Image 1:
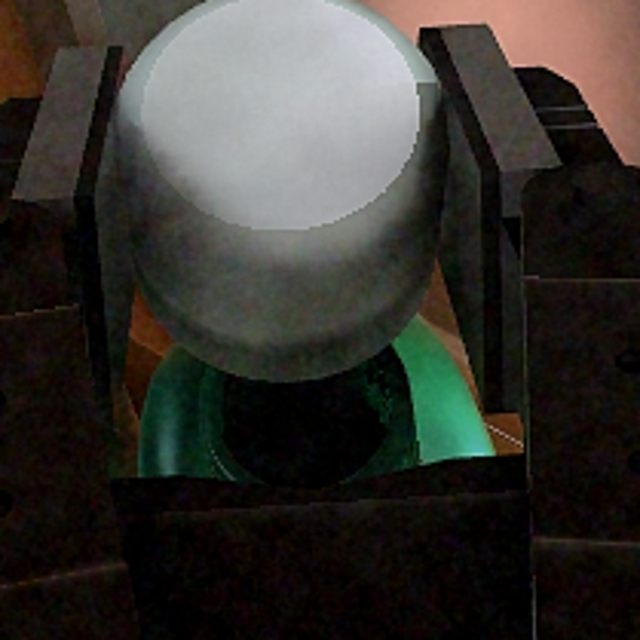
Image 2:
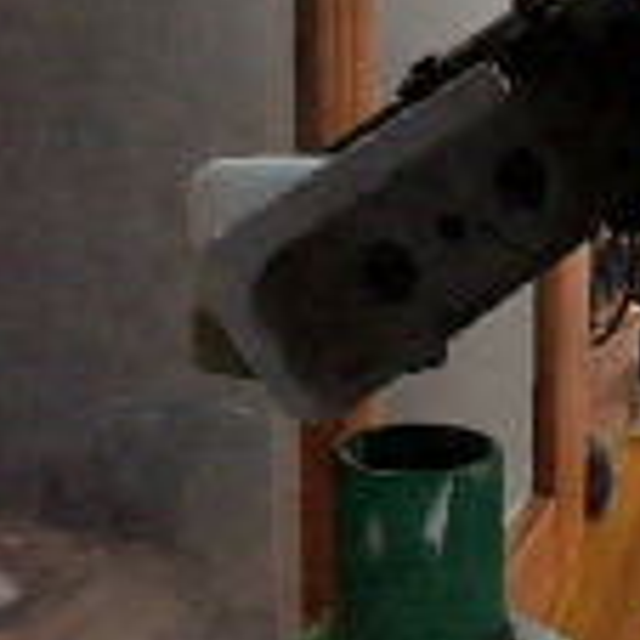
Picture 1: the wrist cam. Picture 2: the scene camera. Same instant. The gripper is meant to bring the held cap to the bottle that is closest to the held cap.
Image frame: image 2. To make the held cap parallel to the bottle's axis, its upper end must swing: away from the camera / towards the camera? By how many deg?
Towards, 5°
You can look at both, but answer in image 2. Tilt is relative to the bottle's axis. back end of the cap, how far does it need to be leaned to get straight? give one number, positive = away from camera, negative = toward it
-5°
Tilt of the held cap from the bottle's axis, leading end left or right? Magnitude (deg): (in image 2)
Left, 1°
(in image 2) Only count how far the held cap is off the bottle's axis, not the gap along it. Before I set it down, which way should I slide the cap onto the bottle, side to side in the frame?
Right
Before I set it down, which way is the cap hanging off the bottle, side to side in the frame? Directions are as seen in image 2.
Left
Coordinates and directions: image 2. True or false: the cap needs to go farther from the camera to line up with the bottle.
True
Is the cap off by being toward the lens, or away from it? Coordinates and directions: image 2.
Toward the lens, 2.6 mm.
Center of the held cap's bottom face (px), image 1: [283, 235]
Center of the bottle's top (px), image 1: [303, 402]
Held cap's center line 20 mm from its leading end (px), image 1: [281, 129]
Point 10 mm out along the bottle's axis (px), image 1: [294, 358]
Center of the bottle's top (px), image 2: [417, 448]
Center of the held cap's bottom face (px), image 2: [321, 359]
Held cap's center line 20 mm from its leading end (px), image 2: [322, 195]
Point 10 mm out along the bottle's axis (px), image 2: [417, 371]
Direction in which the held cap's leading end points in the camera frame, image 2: [-0.01, 1.00, 0.03]
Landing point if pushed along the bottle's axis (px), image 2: [322, 457]
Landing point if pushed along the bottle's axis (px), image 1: [295, 294]
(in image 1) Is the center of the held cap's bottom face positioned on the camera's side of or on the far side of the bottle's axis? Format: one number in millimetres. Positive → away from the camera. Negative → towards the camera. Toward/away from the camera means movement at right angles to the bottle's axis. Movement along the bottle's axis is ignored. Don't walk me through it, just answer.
12.1
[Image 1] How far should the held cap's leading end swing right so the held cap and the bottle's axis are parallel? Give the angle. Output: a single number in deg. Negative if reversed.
5
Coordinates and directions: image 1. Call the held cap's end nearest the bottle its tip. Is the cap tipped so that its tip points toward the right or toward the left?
Its tip points toward the left.
